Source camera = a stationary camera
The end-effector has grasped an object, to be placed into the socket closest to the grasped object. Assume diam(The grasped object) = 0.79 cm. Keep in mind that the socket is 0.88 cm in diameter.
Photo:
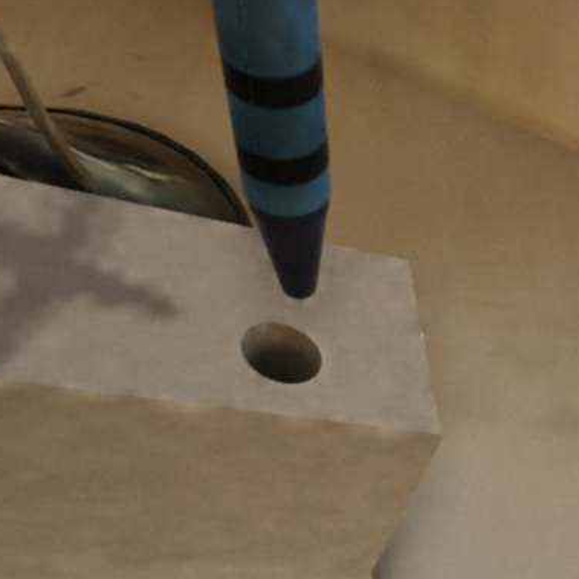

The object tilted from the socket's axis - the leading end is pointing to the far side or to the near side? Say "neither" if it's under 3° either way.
Far side

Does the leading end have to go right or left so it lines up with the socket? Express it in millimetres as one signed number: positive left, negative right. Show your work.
Leading end at (299,289), socket at (281,352)
Gap along the axis ≈ 9.6 mm
Pushed straight in, it lands at (280,354)
Its miss has a component of 0.9 px left
Scale that way ≈ 9.64 px/mm
Offset = 0.9 / 9.64 = 0.1 mm
Answer: -0.1

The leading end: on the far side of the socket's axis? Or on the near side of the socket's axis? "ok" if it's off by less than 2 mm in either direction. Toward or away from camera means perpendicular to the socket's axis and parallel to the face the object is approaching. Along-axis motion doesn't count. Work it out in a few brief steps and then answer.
Leading end at (299,289), socket at (281,352)
Gap along the axis ≈ 9.6 mm
Pushed straight in, it lands at (280,354)
Its miss has a component of 2.3 px to the near side
Scale that way ≈ 6.5 px/mm
Offset = 2.3 / 6.5 = 0.4 mm
Answer: ok

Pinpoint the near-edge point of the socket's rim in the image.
(273,380)

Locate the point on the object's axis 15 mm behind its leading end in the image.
(284,161)

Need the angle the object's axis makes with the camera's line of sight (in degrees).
45
